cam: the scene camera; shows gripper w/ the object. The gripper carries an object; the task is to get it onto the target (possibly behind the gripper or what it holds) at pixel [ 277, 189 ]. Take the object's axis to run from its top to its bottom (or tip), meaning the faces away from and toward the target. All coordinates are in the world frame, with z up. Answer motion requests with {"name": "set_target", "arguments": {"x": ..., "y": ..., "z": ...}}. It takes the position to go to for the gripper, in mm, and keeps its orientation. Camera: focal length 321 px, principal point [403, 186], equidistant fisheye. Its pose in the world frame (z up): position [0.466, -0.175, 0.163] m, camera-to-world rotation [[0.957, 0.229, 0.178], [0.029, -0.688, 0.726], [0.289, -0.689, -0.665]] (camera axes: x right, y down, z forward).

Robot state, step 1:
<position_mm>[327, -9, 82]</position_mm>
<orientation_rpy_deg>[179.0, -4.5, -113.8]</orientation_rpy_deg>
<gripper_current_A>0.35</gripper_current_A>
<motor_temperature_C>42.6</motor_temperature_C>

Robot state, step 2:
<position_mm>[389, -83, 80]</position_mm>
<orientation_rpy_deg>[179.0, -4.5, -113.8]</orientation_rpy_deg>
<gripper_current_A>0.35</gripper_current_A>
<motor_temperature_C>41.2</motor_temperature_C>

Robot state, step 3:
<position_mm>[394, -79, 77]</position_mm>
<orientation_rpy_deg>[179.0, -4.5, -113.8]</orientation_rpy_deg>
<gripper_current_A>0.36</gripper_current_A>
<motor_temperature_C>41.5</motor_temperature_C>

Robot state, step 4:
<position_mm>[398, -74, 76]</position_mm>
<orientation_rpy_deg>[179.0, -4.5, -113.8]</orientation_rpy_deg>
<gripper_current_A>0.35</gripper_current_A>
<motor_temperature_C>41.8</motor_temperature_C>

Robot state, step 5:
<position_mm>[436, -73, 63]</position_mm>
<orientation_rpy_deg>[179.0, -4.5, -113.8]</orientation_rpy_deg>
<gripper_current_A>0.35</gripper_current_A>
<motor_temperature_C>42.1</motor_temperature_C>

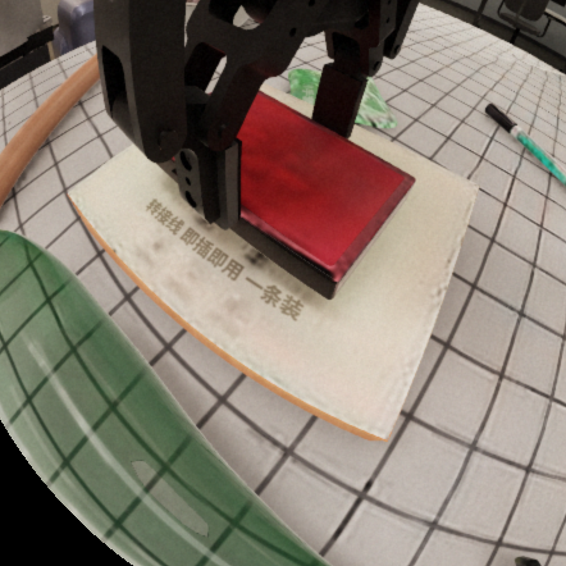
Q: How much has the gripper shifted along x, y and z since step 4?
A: [38, 1, -13]
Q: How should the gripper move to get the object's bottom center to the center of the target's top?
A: {"name": "set_target", "arguments": {"x": 439, "y": -64, "z": 44}}
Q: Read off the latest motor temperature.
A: 42.1 C
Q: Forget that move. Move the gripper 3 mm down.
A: {"name": "set_target", "arguments": {"x": 436, "y": -73, "z": 60}}
